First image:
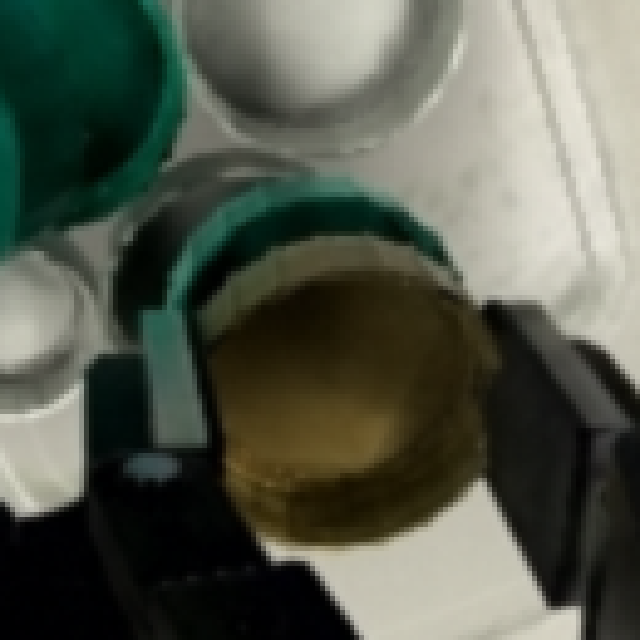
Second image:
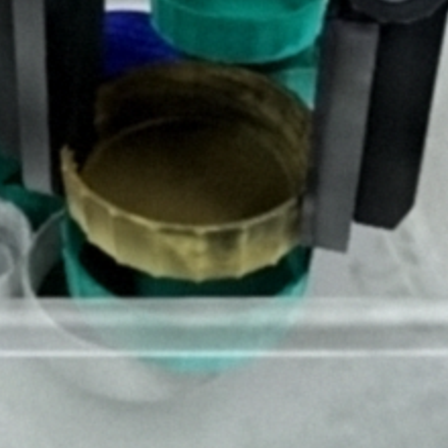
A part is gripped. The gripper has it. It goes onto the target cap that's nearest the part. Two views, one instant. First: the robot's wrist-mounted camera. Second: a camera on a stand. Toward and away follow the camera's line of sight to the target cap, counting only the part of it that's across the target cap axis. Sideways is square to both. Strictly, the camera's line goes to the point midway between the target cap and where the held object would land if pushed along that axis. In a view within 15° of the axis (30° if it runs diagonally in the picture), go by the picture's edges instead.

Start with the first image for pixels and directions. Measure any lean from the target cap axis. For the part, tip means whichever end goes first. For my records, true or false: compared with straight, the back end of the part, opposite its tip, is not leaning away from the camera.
False

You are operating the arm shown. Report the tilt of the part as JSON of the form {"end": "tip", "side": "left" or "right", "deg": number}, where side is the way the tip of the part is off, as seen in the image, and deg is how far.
{"end": "tip", "side": "right", "deg": 2.4}
